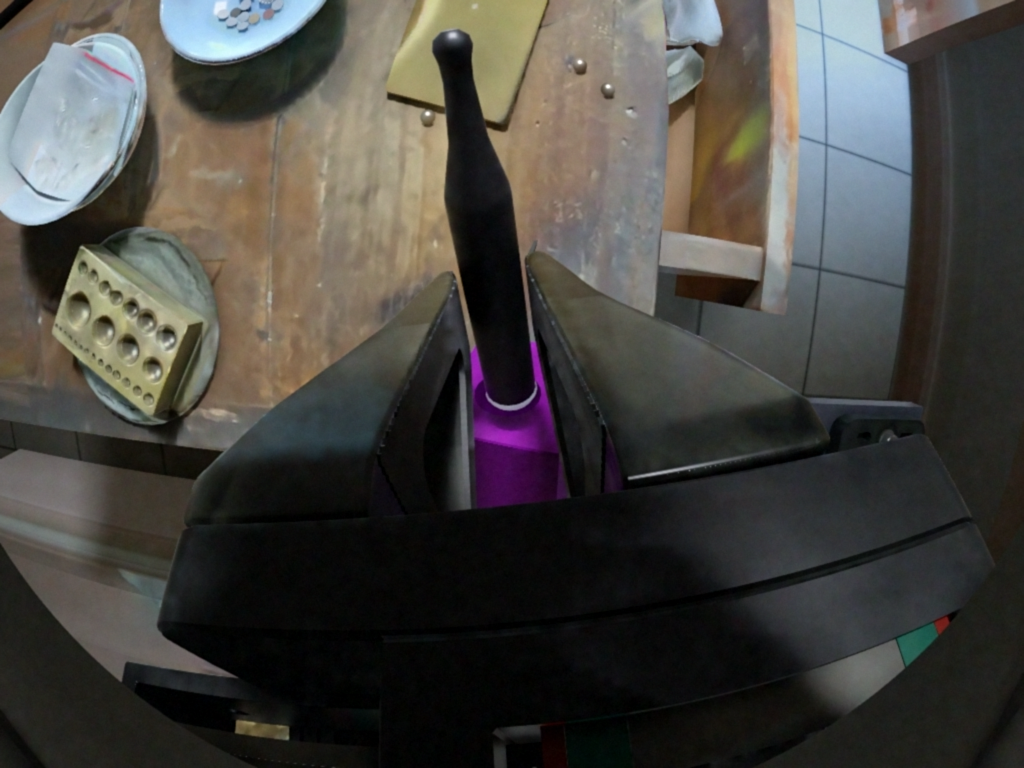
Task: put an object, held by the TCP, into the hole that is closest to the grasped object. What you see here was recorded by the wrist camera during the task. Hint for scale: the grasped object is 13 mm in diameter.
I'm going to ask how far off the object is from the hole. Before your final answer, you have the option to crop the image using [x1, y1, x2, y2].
[410, 150, 770, 510]
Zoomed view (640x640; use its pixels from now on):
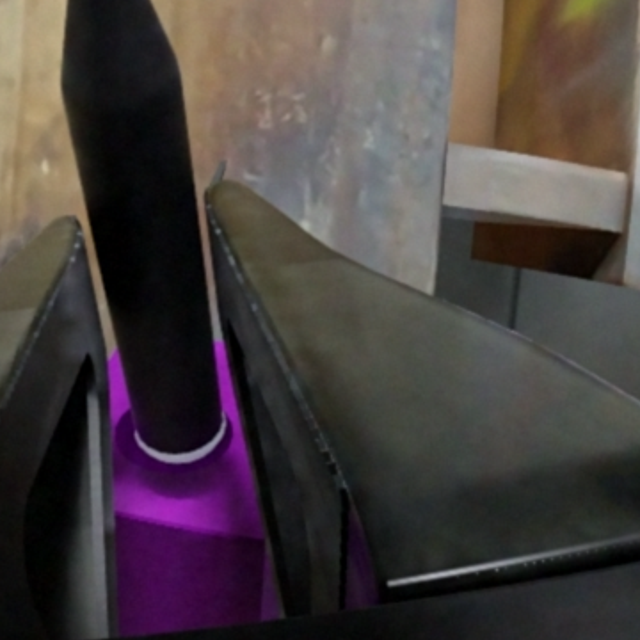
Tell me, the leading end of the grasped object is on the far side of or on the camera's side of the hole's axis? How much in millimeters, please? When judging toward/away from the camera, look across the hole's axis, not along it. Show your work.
Leading end at (181, 436), hole at (173, 431)
Gap along the axis ≈ 7.7 mm
Pushed straight in, it lands at (182, 473)
Its miss has a component of 42.4 px towards the camera
Scale that way ≈ 4.42 px/mm
Offset = 42.4 / 4.42 = 9.6 mm
So: camera's side, 9.6 mm
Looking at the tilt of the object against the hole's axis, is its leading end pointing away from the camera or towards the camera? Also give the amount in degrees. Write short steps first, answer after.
If it were straight, the object would be seen about 48° from end-on
It's seen about 41° from end-on
Its back end leans 48 - 41 = 7° towards the camera, so its leading end points away from the camera
So: away, 7°
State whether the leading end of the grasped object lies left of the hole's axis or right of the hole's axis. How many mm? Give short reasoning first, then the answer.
Leading end at (181, 436), hole at (173, 431)
Gap along the axis ≈ 7.7 mm
Pushed straight in, it lands at (182, 473)
Its miss has a component of 7.6 px right
Scale that way ≈ 6.45 px/mm
Offset = 7.6 / 6.45 = 1.2 mm
So: right, 1.2 mm
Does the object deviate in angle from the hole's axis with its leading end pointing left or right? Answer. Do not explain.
right
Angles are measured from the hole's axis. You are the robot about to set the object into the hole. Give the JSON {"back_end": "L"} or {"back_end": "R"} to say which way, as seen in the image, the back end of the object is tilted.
{"back_end": "L"}
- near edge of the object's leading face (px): (183, 468)
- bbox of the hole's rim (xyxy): [114, 393, 233, 473]
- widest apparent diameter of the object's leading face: 83 px
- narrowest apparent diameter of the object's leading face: 63 px
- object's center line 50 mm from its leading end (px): (130, 139)
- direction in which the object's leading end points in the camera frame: [0.11, 0.66, 0.74]
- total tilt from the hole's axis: 9°
